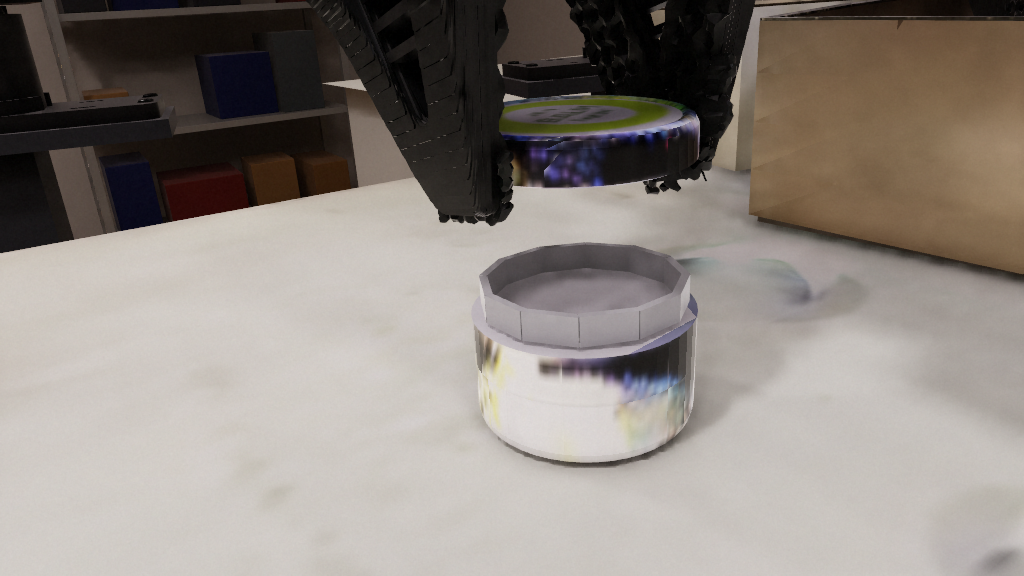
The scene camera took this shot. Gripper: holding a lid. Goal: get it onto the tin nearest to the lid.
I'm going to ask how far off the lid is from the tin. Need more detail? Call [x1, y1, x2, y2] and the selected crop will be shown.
[330, 0, 740, 410]
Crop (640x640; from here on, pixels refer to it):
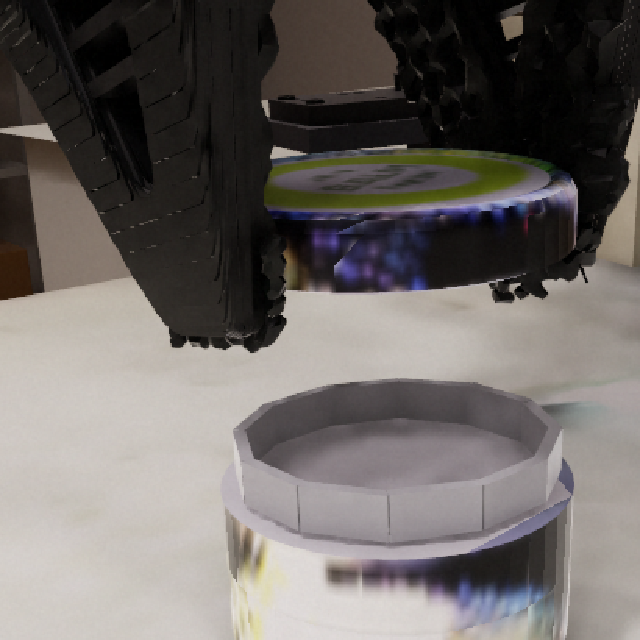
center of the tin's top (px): (394,428)
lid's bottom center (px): (377,244)
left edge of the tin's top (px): (232,432)
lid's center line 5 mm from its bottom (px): (376,195)
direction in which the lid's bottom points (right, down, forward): [0.05, 0.92, 0.38]

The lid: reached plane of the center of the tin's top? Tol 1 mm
no
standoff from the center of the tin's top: 19.7 mm
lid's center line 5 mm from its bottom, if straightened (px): (376,195)
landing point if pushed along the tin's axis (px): (381,421)

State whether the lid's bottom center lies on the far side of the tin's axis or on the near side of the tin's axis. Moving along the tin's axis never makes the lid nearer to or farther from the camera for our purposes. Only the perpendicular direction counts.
far side

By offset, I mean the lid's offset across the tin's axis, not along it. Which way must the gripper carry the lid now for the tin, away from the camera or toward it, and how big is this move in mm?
Toward the camera, 2.1 mm.

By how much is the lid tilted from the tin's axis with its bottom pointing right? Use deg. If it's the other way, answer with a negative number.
-1

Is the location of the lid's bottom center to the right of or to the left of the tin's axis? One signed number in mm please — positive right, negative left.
-1.4

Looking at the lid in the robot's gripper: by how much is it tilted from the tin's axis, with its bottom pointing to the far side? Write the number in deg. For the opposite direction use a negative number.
1
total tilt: 1 degree
